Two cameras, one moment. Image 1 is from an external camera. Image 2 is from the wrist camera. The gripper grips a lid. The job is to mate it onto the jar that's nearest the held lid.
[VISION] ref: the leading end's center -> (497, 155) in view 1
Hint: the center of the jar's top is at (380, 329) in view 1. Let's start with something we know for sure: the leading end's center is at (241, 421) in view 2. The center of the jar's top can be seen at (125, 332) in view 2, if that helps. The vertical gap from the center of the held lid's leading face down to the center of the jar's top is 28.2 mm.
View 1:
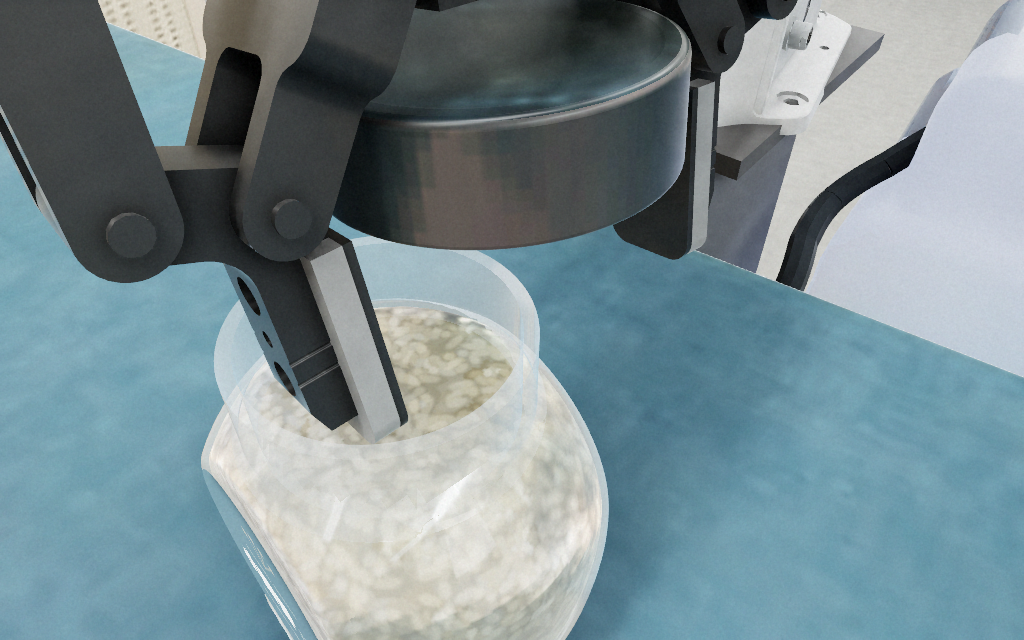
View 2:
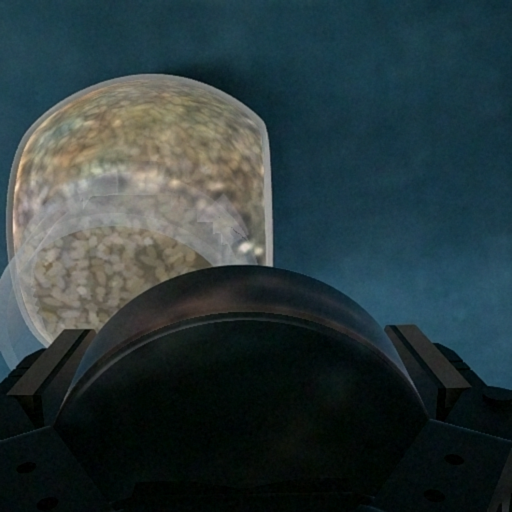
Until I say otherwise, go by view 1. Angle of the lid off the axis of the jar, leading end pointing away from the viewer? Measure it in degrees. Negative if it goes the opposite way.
-6

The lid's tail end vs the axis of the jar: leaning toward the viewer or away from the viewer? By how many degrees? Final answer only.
6° away

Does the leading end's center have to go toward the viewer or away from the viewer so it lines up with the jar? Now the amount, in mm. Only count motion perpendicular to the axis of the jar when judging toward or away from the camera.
12.8 mm toward

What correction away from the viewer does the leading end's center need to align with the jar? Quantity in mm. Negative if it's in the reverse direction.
-12.8

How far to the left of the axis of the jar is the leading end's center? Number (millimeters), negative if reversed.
-23.9

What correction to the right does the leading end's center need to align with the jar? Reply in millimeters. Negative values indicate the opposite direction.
-23.9

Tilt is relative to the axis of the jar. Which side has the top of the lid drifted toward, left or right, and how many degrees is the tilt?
Left, 3°

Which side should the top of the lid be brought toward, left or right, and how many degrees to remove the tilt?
Right, 3°
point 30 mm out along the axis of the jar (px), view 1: (358, 195)
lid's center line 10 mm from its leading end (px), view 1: (492, 101)
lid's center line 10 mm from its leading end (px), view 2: (242, 453)
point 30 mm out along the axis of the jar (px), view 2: (99, 420)
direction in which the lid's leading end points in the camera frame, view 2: [-0.04, -0.33, 0.94]
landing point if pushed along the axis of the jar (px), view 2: (241, 339)
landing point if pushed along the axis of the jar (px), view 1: (498, 277)

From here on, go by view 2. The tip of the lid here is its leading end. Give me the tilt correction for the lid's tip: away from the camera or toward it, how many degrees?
Toward the camera, 7°
